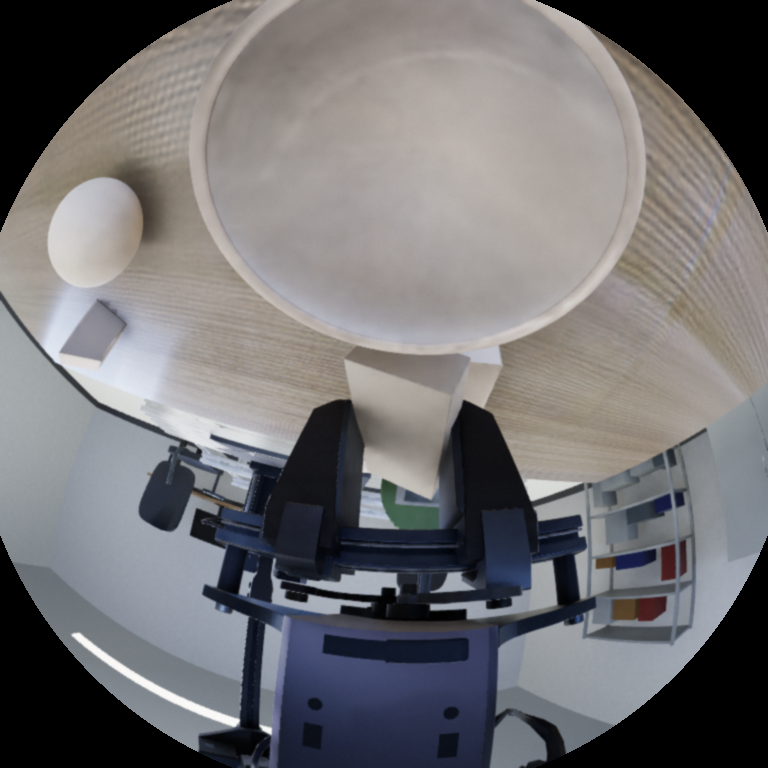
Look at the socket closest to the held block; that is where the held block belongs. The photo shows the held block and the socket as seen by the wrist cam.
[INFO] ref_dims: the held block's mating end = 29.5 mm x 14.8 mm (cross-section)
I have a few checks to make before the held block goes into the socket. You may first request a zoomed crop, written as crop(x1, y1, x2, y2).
crop(280, 330, 490, 540)
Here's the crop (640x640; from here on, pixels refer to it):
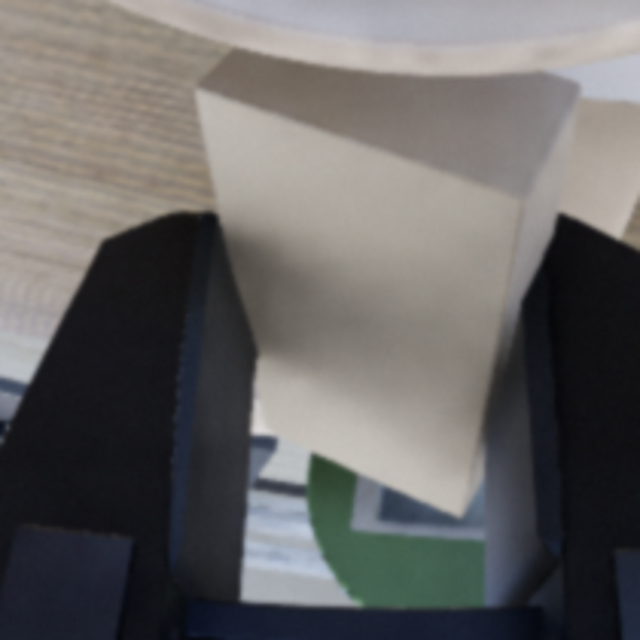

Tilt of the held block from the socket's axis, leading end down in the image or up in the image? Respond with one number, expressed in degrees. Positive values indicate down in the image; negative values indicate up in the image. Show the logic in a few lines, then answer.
Leading end at (386, 431)
50 mm back along its center line: (386, 168)
If it were straight, that would be at (377, 263)
The difference has a component of 99.9 px up in the image
At about 9.95 px/mm, that's 99.9 / 9.95 = 10.0 mm
Its tail end leans asin(10.0 / 50) = 12° that way, so its leading end points down in the image
Answer: 12

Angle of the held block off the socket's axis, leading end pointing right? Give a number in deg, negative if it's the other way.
-1

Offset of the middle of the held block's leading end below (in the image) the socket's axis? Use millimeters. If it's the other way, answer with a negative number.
0.3

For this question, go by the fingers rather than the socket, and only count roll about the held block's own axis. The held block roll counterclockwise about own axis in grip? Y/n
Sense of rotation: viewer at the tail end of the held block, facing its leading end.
no

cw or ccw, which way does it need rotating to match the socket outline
ccw

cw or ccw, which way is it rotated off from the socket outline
cw

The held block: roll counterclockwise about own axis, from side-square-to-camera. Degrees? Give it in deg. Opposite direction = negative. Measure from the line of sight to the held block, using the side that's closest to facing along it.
-27

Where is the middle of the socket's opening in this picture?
(467, 482)

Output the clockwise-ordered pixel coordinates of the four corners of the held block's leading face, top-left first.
(318, 350), (507, 429), (462, 520), (265, 430)

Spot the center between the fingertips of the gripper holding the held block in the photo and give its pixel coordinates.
(377, 277)

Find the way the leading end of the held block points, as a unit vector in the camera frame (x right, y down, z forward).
[0.06, 0.71, 0.70]

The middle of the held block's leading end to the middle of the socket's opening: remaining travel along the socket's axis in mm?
Hard to tell from nearly end-on: about 27 to 43 mm. A look from the side would help.

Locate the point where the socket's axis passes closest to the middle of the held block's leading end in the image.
(487, 424)

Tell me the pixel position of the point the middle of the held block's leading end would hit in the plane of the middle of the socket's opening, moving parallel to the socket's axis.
(389, 487)

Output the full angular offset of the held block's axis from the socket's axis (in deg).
12 degrees
